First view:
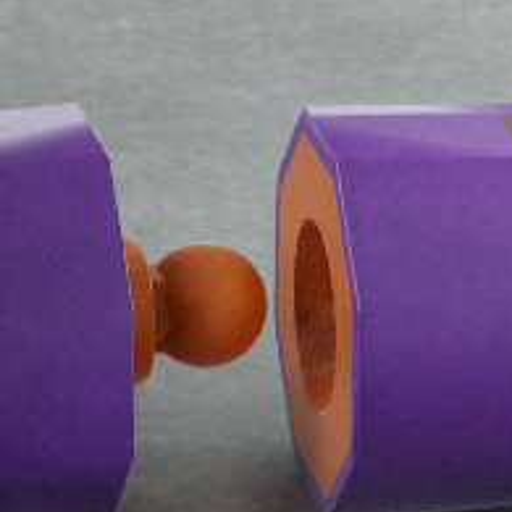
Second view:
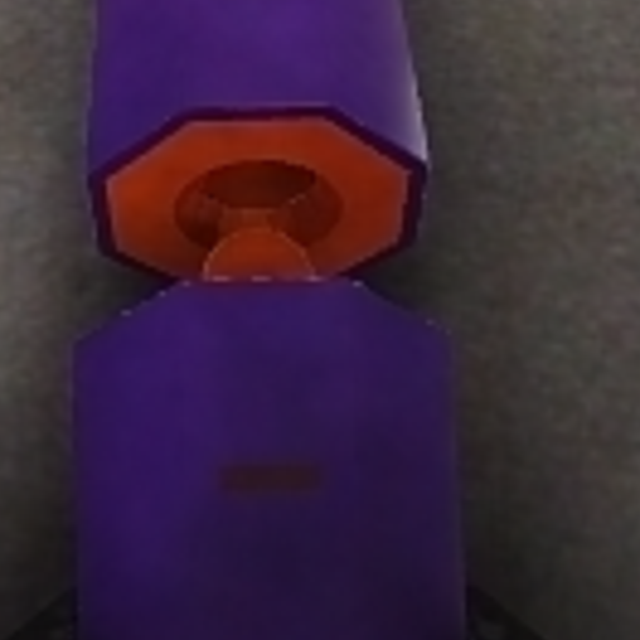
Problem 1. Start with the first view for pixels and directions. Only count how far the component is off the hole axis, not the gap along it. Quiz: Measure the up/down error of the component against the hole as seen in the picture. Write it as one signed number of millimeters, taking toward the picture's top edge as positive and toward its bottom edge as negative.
+2 mm
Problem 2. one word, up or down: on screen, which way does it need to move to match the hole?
down
